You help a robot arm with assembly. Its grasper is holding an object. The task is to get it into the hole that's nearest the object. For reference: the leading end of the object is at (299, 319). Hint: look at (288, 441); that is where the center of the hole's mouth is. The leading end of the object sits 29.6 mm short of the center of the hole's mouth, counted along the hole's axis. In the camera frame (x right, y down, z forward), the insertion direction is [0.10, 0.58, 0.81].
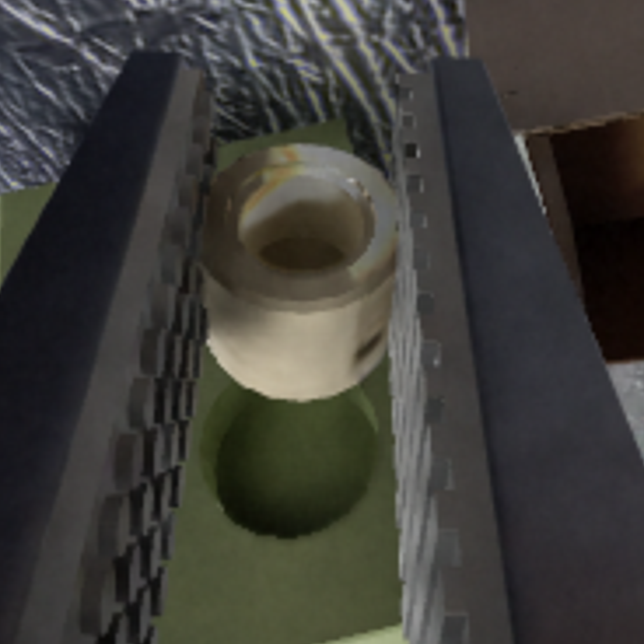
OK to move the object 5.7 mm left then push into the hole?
Not yet. Swing the object's rear end 9° left and 4° closer to the camera, pivoting on its leading end. Then make that move, and push it straight in.
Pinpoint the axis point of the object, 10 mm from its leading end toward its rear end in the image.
(300, 260)
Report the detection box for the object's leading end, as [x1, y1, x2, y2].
[205, 244, 391, 405]
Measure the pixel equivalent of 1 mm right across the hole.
7.9
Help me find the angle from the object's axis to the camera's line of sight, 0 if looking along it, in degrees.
32
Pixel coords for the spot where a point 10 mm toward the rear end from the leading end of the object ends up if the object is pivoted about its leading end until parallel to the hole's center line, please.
(286, 272)
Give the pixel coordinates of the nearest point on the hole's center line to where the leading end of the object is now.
(249, 347)
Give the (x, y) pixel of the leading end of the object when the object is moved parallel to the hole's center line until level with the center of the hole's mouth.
(327, 418)
